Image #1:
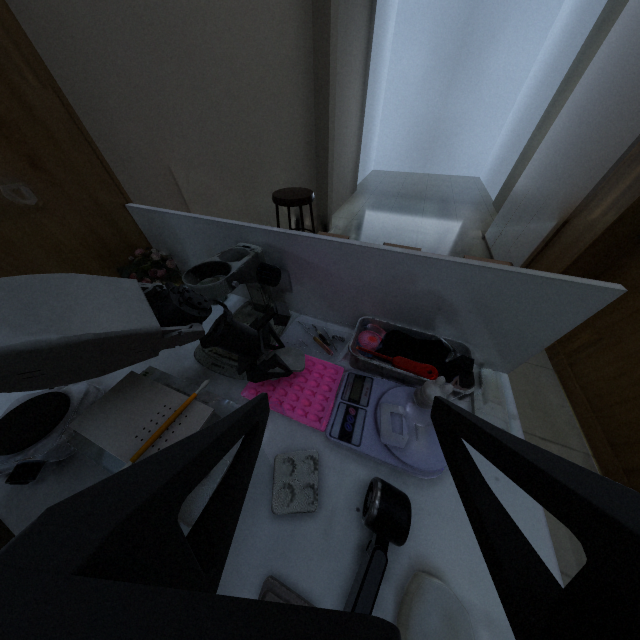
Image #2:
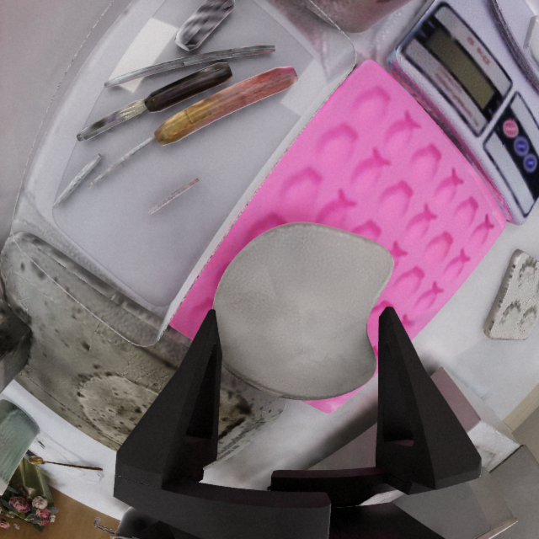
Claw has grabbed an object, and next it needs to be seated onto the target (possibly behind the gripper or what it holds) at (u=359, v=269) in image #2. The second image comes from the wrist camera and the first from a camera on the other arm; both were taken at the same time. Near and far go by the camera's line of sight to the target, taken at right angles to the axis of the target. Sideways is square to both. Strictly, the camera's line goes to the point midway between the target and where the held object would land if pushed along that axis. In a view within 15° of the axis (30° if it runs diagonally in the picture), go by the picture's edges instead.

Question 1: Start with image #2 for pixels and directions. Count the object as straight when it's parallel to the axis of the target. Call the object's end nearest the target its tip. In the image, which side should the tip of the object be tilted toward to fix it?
Left

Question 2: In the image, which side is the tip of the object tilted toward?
Right

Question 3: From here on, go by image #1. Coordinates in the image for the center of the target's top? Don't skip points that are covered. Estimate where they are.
[295, 380]

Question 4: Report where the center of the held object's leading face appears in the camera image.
[284, 363]

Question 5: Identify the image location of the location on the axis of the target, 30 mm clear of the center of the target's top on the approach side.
[293, 374]

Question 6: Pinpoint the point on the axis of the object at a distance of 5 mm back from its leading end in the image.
[284, 362]

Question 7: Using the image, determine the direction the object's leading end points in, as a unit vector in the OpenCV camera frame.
[0.07, 0.77, 0.63]

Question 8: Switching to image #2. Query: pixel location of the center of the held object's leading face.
[306, 321]

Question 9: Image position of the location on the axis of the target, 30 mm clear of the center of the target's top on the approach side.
[380, 293]

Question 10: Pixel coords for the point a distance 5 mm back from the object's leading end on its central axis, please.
[306, 327]

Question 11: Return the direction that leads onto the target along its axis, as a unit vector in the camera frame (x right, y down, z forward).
[-0.05, -0.37, 0.93]

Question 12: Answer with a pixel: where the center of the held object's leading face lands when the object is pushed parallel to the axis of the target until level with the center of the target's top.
[298, 295]

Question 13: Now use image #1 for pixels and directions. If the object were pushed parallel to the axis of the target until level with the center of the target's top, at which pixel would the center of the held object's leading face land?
[286, 369]

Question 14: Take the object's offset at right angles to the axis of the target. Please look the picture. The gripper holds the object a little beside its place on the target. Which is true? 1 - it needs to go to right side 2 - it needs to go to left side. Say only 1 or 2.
1

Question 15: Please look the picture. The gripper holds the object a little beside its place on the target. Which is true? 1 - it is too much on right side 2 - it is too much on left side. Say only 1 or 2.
2

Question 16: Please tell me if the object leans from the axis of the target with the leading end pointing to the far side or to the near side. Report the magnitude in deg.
near side, 8.6°

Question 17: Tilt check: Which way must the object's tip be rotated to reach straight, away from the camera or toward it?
The tip must be rotated 8.6° away from the camera.

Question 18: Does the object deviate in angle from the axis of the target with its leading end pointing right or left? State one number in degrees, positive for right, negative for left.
0.8
